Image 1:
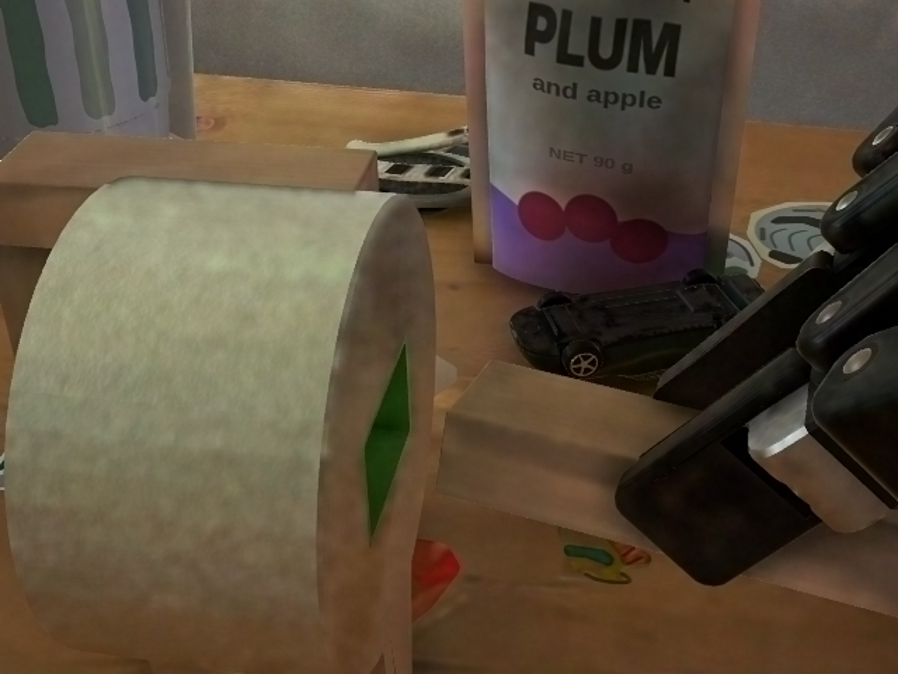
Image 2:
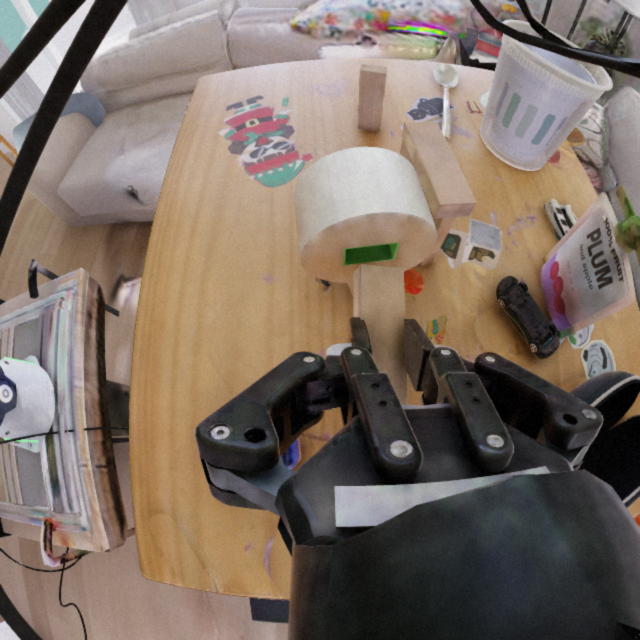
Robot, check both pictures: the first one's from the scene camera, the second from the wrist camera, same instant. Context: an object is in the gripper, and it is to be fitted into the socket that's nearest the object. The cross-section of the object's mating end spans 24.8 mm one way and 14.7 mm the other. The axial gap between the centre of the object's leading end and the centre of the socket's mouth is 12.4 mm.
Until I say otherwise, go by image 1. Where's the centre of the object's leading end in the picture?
(463, 422)
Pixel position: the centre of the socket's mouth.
(388, 437)
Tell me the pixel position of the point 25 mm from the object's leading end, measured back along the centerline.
(610, 460)
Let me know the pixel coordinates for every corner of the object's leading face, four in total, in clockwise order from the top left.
(490, 357), (479, 432), (433, 494), (445, 411)
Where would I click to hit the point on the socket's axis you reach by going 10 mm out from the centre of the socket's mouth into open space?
(447, 443)
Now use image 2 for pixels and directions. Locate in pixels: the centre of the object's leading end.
(378, 270)
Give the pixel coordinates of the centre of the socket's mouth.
(370, 254)
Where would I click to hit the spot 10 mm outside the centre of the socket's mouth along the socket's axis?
(373, 269)
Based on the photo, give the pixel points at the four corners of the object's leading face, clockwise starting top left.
(360, 263), (403, 268), (393, 277), (353, 272)
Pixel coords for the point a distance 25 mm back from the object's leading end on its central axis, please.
(379, 314)
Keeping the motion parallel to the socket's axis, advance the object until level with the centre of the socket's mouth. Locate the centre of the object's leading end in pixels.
(373, 251)
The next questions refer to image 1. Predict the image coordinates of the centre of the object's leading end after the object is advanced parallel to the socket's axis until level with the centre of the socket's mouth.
(390, 415)
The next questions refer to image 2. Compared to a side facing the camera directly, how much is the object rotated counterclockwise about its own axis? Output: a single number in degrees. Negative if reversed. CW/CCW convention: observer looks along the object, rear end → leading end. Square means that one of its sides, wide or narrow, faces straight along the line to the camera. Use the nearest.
-20
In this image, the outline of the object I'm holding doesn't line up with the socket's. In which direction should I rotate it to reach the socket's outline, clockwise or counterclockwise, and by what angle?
Counterclockwise, 13°.
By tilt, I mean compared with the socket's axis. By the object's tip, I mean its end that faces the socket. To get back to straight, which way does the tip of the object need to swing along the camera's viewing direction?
Away from the camera
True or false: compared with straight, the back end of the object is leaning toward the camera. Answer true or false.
false
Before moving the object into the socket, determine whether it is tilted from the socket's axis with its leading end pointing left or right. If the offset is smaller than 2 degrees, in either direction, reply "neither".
right
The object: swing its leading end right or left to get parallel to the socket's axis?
left
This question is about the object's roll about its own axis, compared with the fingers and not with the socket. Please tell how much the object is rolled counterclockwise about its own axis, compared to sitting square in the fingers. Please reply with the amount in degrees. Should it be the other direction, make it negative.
-10
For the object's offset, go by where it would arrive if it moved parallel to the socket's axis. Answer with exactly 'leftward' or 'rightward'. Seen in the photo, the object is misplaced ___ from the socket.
rightward
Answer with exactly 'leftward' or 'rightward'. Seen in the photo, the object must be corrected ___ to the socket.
leftward
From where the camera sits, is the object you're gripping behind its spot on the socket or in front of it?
In front
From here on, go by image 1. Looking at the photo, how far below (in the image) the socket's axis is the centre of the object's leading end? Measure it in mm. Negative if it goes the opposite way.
-3.7
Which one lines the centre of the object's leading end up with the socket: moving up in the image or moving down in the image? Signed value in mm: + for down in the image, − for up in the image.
3.7
